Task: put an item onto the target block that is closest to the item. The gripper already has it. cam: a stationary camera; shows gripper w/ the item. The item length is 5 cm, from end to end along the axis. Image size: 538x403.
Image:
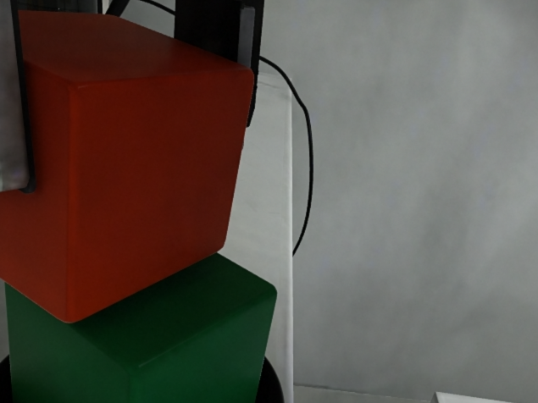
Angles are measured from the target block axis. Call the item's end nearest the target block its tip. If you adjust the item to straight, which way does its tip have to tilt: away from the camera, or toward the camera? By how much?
Toward the camera, 2 degrees
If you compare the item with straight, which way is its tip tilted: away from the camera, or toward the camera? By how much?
Away from the camera, 2 degrees
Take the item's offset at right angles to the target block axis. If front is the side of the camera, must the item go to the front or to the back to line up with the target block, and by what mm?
To the front, 6.6 mm.
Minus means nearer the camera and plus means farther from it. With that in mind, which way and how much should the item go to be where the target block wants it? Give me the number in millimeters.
-6.6 mm
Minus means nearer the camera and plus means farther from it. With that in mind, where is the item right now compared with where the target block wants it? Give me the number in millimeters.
+6.6 mm
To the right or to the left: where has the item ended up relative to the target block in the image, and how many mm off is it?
To the left, 15.0 mm
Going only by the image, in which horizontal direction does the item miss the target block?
Leftward
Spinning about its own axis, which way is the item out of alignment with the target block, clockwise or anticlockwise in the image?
It's out anticlockwise.
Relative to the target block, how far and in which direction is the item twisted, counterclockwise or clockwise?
It's twisted 4° counterclockwise.
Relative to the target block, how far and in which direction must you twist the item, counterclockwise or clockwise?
Twist it 4° clockwise.
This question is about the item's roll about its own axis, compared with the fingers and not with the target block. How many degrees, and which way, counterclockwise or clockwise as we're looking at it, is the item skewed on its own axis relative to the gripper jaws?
7 degrees counterclockwise
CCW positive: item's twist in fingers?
+7°
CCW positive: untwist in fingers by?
-7°
